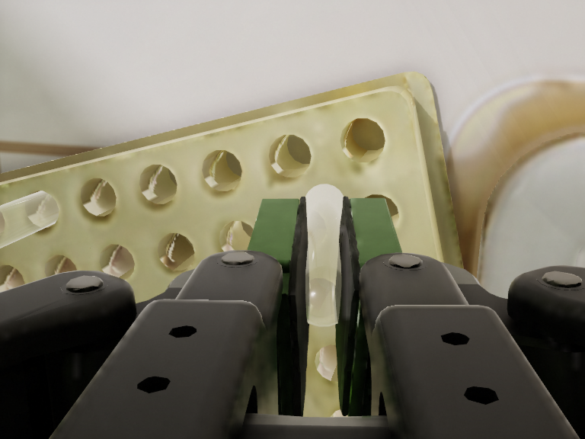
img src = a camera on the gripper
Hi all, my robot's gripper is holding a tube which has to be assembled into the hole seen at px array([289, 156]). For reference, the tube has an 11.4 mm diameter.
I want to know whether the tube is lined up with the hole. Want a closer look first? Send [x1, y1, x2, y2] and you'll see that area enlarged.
[230, 100, 440, 310]
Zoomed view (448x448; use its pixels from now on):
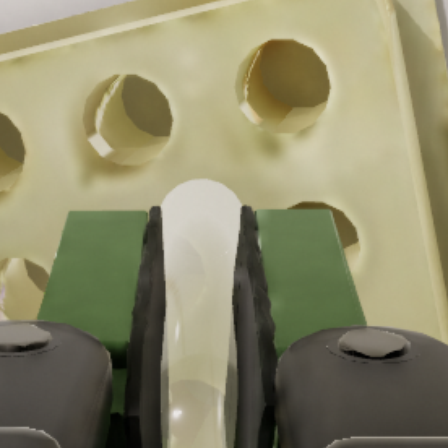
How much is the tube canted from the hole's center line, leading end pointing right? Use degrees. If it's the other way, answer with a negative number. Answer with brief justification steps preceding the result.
Leading end at (201, 220)
50 mm back along its center line: (199, 350)
If it were straight, that would be at (101, 342)
The difference has a component of 96.0 px right
At about 10.16 px/mm, that's 96.0 / 10.16 = 9.4 mm
Its tail end leans asin(9.4 / 50) = 11° that way, so its leading end points left
So: -11
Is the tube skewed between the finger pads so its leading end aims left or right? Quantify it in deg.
0°
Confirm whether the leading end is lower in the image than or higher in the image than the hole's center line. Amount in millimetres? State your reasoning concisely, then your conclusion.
Leading end at (201, 220), hole at (127, 119)
Gap along the axis ≈ 3.6 mm
Pushed straight in, it lands at (206, 214)
Its miss has a component of 90.4 px toward the bottom of the picture
Scale that way ≈ 7.4 px/mm
Offset = 90.4 / 7.4 = 12.2 mm
So: 12.2 mm lower
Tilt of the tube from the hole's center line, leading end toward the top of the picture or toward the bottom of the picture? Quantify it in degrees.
0°
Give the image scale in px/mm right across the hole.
7.3
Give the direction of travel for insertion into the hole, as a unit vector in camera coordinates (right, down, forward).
[0.24, -0.26, 0.94]
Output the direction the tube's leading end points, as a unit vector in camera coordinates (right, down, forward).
[0.05, -0.27, 0.96]
